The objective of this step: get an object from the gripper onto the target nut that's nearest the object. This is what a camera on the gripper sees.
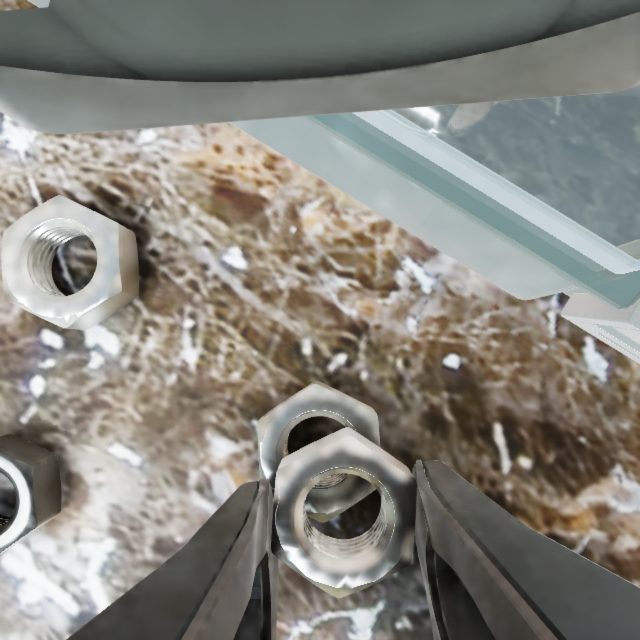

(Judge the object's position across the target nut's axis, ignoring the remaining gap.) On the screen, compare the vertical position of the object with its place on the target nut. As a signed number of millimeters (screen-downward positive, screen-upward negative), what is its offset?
+7.7 mm

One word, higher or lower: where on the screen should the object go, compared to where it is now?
higher

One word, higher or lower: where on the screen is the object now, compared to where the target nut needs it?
lower

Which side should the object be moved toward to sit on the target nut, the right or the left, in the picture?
left

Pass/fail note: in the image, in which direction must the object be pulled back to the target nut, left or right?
Left

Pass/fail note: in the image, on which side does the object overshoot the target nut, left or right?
Right
